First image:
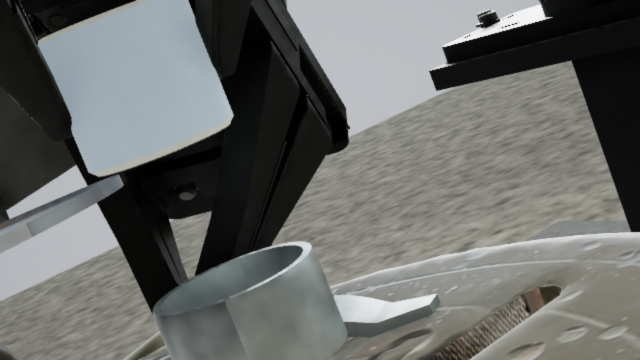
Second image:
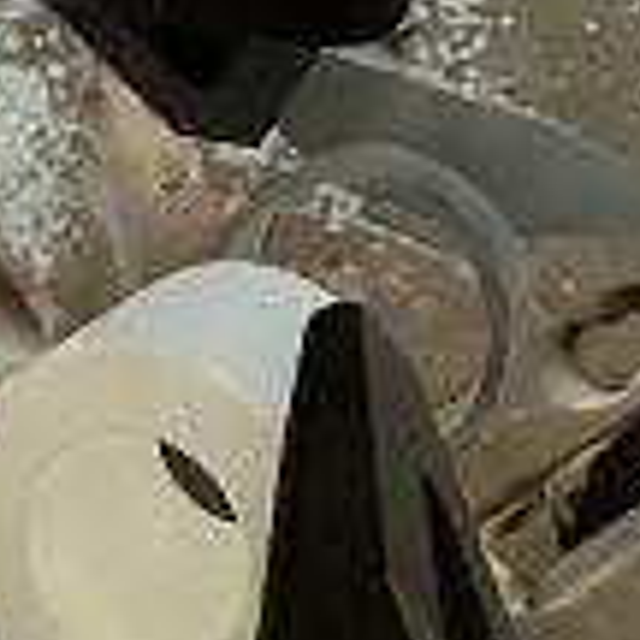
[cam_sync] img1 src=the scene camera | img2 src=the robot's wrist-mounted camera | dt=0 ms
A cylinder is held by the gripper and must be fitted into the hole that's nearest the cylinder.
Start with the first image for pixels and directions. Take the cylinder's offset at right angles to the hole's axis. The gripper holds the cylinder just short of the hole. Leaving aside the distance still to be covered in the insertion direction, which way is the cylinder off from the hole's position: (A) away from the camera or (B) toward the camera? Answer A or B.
B

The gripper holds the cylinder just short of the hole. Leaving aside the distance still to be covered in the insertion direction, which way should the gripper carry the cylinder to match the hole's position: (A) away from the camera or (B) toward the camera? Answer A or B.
A

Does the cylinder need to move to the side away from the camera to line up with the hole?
Yes

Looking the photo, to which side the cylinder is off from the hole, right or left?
Left

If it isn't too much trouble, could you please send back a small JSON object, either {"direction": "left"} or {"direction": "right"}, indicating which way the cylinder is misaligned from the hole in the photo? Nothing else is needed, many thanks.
{"direction": "left"}

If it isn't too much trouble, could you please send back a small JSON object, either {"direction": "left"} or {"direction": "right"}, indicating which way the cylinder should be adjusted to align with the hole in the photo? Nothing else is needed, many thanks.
{"direction": "right"}
